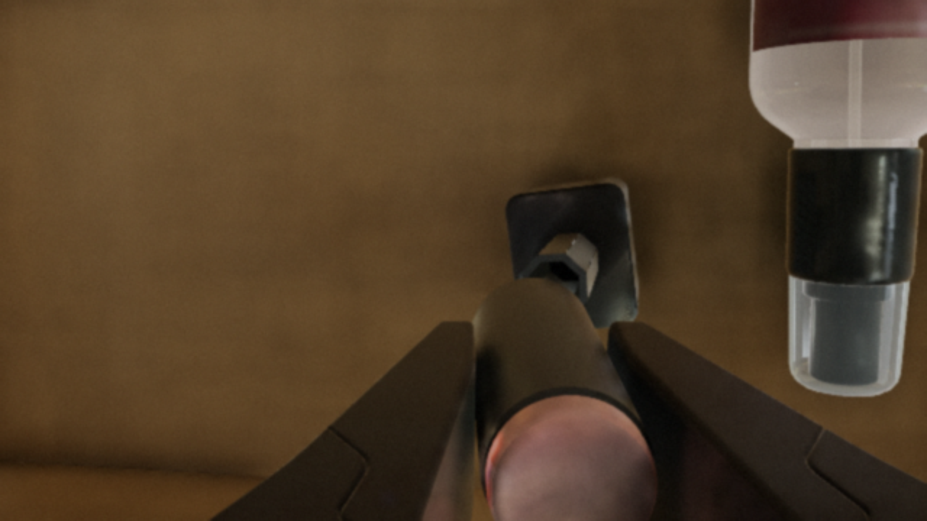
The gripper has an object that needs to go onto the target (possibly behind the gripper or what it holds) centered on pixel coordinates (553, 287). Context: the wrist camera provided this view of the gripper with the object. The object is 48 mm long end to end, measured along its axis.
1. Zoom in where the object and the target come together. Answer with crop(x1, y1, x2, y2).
crop(370, 150, 660, 440)
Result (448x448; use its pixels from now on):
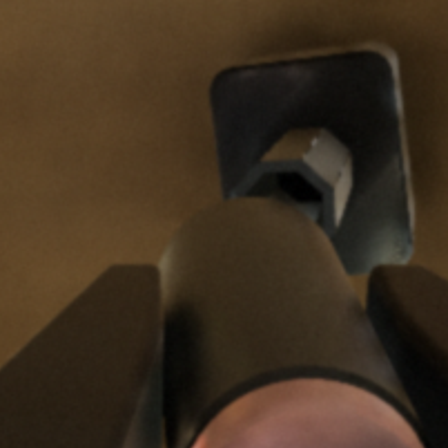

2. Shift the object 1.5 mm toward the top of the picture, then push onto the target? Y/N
No. Swing the object's tail end 12° left and 5° toward the top of the picture, pivoting on its leading end. Then make that move, and guide it straight on.
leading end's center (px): (248, 289)
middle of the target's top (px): (282, 211)
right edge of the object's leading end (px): (342, 287)
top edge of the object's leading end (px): (250, 196)
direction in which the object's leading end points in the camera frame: [-0.01, -0.21, 0.98]

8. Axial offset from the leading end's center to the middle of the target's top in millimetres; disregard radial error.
Can't tell exactly when looking along the axis: probably 25 to 42 mm. A side view would help.
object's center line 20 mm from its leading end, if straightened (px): (217, 343)
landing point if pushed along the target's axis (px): (285, 224)
